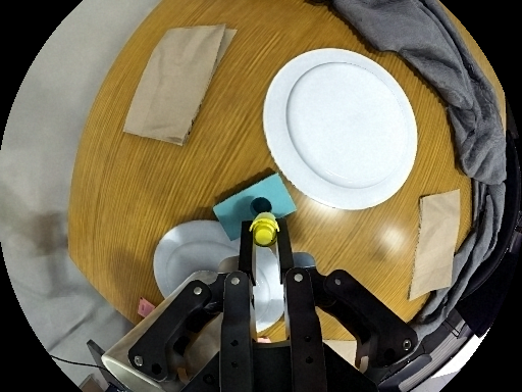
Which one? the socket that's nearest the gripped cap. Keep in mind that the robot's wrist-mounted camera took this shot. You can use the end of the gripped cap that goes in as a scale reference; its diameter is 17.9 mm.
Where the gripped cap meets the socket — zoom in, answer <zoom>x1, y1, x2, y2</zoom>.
<zoom>210, 170, 320, 280</zoom>
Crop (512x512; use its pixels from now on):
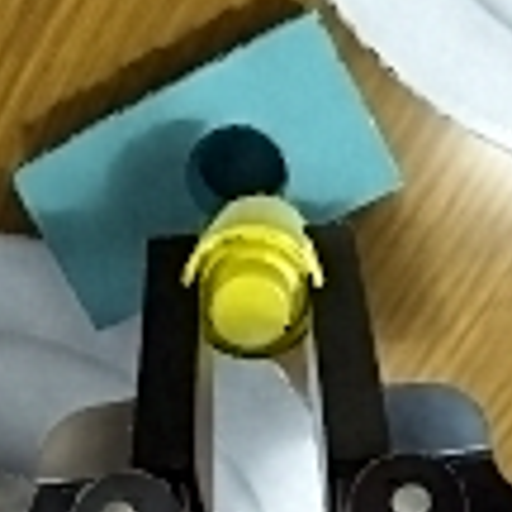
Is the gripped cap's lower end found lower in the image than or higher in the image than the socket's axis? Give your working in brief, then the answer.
Leading end at [260, 243], socket at [236, 175]
Gap along the axis ≈ 28.4 mm
Pushed straight in, it lands at [269, 199]
Its miss has a component of 23.0 px down in the image
Scale that way ≈ 5.37 px/mm
Offset = 23.0 / 5.37 = 4.3 mm
=> Lower
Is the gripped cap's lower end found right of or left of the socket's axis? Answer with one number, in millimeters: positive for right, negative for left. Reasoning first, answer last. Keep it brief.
Leading end at [260, 243], socket at [236, 175]
Gap along the axis ≈ 28.4 mm
Pushed straight in, it lands at [269, 199]
Its miss has a component of 32.8 px right
Scale that way ≈ 5.45 px/mm
Offset = 32.8 / 5.45 = 6.0 mm
=> 6.0
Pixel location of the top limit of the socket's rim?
[236, 124]
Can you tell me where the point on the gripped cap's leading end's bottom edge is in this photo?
[259, 292]
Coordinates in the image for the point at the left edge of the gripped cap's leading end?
[209, 242]
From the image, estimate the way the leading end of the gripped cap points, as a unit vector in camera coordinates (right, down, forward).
[0.07, -0.16, 0.98]
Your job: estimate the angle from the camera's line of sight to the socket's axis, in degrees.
13°
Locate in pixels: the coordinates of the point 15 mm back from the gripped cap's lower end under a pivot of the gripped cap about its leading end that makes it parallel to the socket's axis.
[253, 276]
